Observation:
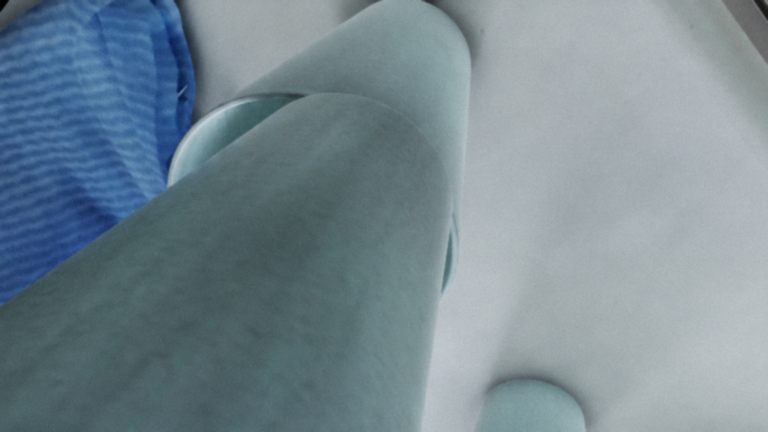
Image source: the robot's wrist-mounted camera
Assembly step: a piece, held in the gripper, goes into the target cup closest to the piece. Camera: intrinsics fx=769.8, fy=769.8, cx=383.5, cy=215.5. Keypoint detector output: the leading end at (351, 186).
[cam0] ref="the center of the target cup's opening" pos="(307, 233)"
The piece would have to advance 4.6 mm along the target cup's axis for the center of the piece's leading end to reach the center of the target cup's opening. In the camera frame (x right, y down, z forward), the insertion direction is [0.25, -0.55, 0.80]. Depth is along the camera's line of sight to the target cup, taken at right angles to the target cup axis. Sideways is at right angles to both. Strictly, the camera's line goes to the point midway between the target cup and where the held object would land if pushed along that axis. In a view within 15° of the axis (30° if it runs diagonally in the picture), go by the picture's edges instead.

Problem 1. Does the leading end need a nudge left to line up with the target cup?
Yes

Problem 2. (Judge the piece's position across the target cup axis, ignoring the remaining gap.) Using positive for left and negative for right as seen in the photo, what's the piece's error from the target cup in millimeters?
-4 mm

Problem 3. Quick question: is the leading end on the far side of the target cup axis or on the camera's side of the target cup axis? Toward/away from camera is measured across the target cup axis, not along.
Camera's side

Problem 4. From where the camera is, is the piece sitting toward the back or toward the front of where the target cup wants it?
front

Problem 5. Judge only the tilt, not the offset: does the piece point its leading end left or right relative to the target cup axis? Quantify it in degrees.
2 degrees right

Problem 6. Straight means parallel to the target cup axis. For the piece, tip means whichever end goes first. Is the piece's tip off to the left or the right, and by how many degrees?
The right, 2°
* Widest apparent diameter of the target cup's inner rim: 296 px
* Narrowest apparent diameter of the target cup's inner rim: 223 px
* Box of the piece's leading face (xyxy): [255, 90, 453, 269]
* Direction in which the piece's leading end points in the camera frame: [0.28, -0.54, 0.79]
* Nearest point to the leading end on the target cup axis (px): (302, 242)
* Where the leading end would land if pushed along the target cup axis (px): (356, 177)
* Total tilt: 2 degrees
